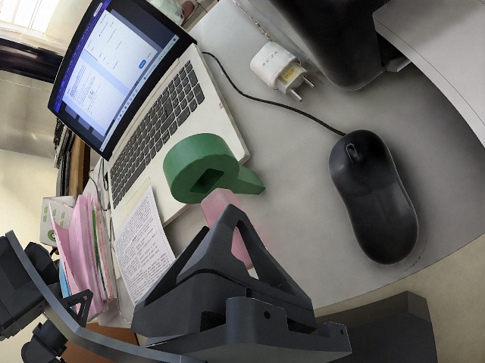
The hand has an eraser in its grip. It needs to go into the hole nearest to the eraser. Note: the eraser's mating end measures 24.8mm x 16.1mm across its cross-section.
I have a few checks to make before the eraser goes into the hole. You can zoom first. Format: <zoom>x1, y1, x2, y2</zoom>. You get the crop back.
<zoom>140, 130, 290, 280</zoom>
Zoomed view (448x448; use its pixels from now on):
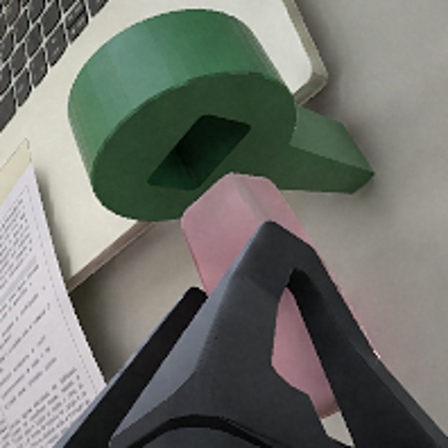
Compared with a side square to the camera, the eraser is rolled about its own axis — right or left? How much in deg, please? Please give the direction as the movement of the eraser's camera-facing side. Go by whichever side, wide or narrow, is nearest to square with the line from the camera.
33° left
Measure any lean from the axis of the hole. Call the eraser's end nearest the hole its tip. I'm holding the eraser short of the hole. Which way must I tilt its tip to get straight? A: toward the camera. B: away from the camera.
B
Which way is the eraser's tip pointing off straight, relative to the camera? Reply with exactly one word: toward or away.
toward
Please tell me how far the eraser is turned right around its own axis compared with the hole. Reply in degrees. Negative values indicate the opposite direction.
3
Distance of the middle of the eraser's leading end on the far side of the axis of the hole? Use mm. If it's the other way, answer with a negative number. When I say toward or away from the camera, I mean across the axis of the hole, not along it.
0.0
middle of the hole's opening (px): (198,154)
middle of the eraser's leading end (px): (221,194)
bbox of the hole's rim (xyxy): [143, 112, 254, 191]
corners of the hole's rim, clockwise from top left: (202,112), (254,125), (195,191), (143,184)
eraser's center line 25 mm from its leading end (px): (265,278)
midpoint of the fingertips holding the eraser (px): (247,270)
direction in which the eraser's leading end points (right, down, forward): [-0.46, -0.78, 0.42]
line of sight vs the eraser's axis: 64°
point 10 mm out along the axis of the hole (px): (213,184)
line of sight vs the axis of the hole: 56°
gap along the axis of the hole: 13.8 mm
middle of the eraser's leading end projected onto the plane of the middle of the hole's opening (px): (200,153)
